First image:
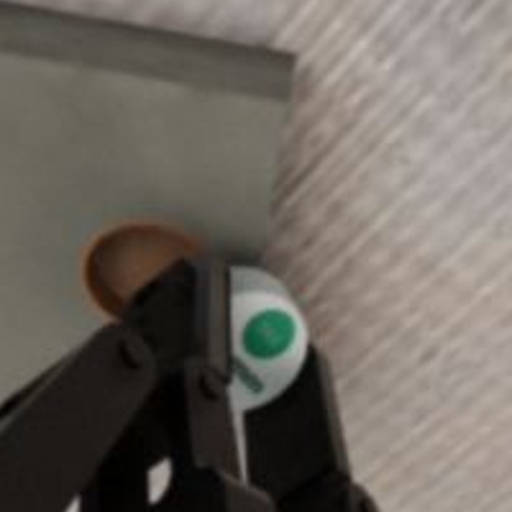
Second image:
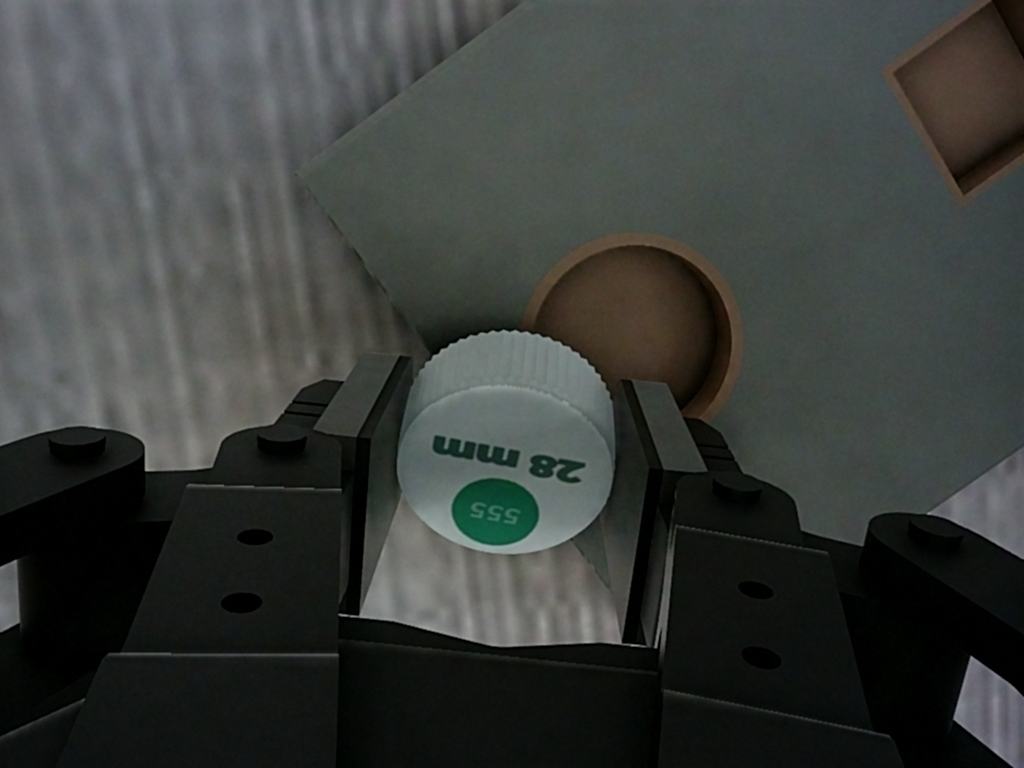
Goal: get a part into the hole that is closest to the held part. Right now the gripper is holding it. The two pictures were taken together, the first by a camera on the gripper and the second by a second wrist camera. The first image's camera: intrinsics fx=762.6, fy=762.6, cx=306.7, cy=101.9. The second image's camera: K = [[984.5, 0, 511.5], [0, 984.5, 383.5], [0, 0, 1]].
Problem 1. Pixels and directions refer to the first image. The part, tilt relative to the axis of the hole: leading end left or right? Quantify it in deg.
Left, 17°
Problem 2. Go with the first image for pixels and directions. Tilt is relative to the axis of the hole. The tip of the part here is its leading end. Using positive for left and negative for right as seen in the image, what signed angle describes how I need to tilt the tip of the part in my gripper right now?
-17°
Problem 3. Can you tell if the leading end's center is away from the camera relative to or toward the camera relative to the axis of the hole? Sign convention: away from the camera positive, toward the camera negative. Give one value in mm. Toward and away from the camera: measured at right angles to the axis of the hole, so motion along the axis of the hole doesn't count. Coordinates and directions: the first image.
+1.9
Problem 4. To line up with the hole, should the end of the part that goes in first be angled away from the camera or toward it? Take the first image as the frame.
toward
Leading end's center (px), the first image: (230, 325)
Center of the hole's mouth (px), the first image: (149, 279)
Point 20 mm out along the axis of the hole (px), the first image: (129, 336)
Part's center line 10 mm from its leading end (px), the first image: (240, 347)
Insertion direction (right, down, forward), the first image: [0.03, -0.41, 0.91]
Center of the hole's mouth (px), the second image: (632, 348)
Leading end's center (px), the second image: (509, 419)
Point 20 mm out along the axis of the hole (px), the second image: (663, 373)
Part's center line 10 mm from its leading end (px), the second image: (506, 460)
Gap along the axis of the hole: 6.9 mm
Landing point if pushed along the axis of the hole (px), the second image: (505, 409)
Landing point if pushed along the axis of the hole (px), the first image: (234, 306)
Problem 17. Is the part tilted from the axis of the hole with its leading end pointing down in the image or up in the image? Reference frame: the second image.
Up
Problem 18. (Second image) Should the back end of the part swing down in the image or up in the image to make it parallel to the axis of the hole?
Up
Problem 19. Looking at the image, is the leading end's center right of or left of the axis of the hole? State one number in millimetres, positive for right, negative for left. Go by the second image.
-19.7
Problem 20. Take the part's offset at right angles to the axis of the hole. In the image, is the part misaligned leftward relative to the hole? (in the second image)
Yes
